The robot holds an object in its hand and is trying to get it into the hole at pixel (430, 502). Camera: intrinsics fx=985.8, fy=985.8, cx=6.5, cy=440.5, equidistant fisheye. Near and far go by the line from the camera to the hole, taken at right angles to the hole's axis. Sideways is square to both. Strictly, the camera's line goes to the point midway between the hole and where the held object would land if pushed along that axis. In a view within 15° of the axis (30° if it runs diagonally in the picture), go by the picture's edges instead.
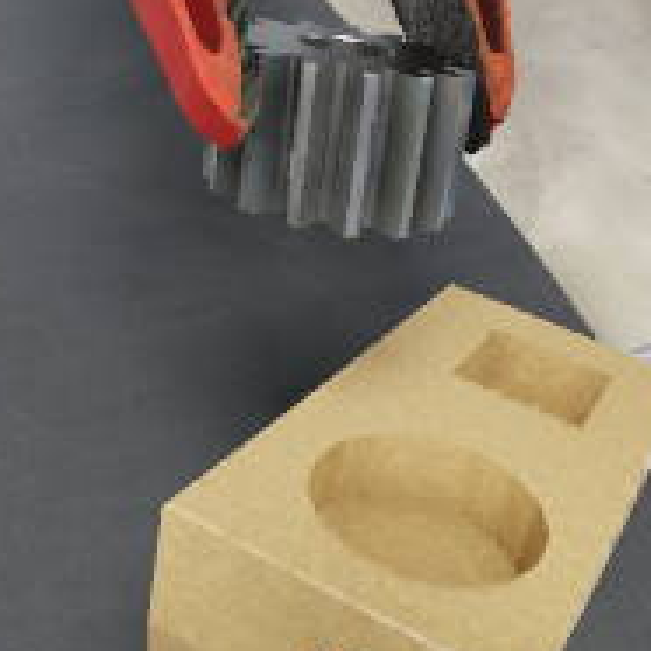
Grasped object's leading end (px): [328, 189]
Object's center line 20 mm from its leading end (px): [342, 74]
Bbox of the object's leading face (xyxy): [204, 150, 452, 239]
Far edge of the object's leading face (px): [342, 156]
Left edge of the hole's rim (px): [309, 472]
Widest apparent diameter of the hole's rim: 246 px
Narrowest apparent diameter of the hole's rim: 142 px
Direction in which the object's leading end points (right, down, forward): [0.01, 0.82, 0.57]
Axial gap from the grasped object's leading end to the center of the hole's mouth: 44.6 mm
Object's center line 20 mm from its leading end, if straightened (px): [343, 73]
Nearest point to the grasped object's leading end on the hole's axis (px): [494, 260]
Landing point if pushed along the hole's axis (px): [292, 416]
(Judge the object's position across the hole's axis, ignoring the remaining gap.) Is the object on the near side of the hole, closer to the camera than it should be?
No
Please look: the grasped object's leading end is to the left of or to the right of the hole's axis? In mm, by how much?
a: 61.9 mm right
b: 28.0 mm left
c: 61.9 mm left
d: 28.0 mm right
b
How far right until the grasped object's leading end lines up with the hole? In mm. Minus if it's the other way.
28.0
